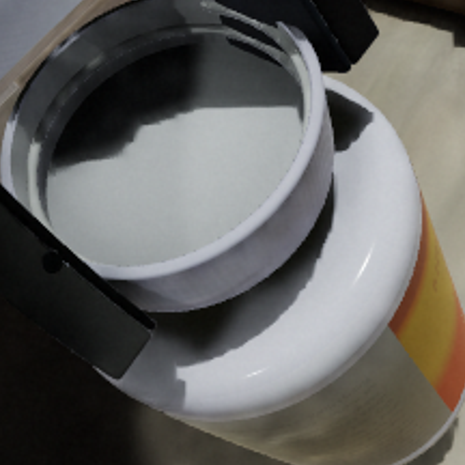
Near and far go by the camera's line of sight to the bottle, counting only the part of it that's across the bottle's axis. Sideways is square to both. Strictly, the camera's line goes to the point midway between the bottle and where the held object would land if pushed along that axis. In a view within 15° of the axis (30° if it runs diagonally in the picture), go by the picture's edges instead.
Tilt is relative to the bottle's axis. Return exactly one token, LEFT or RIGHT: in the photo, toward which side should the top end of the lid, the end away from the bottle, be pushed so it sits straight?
LEFT
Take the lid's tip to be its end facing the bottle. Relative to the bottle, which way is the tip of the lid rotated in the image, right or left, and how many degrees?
Left, 4 degrees
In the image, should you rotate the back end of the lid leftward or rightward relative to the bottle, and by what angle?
Leftward, 4°
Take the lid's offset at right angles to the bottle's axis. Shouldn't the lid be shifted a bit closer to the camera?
Yes
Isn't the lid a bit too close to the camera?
No
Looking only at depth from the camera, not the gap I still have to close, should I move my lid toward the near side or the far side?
Toward the near side.
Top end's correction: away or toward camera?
away
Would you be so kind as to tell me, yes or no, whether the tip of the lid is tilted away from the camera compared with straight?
Yes
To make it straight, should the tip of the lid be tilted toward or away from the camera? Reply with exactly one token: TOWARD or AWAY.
TOWARD
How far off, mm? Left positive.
-1 mm
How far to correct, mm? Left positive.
1 mm
